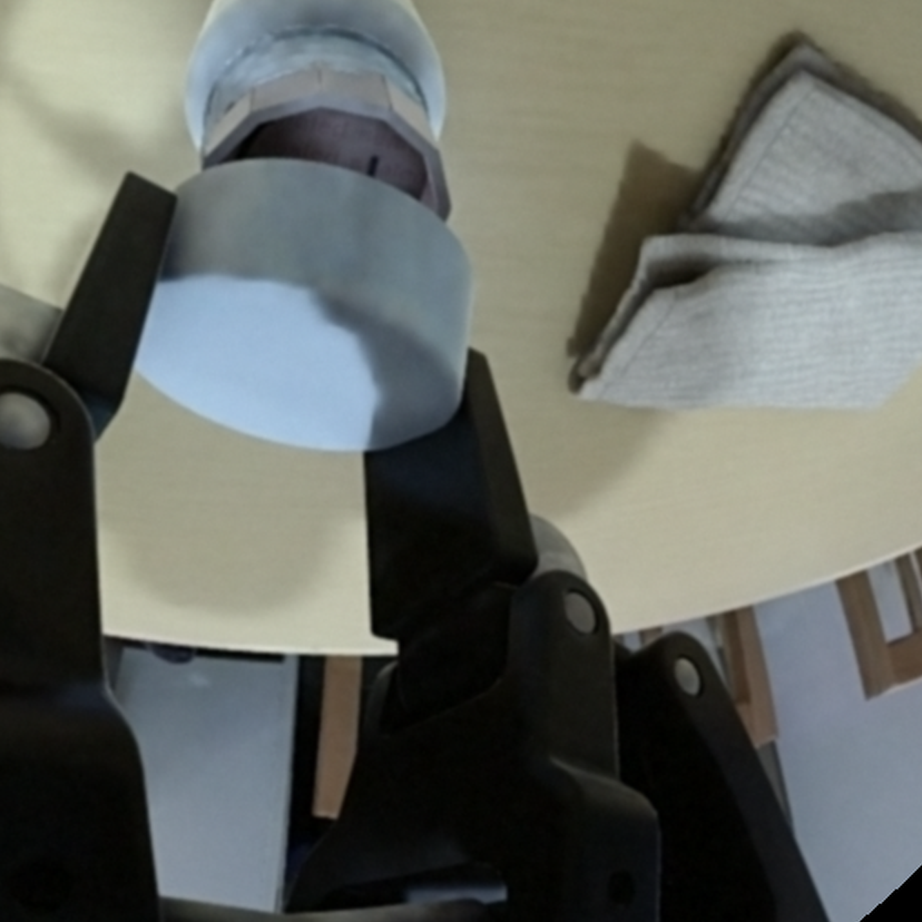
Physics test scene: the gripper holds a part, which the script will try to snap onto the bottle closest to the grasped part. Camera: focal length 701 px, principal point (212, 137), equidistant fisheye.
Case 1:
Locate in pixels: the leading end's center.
(310, 273)
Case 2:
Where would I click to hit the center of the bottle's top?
(323, 213)
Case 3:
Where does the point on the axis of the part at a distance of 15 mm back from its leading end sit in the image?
(283, 369)
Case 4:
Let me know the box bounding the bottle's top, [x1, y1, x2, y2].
[194, 93, 452, 310]
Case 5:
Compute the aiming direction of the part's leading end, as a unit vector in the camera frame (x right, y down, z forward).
[0.30, -0.68, 0.67]
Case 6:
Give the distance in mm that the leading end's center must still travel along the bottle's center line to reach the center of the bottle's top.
11 mm
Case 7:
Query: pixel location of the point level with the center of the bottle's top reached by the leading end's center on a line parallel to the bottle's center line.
(309, 225)
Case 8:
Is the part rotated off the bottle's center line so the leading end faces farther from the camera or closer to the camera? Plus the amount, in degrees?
closer, 16°
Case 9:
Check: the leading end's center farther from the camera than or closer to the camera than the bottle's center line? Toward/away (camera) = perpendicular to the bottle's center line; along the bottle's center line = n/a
farther
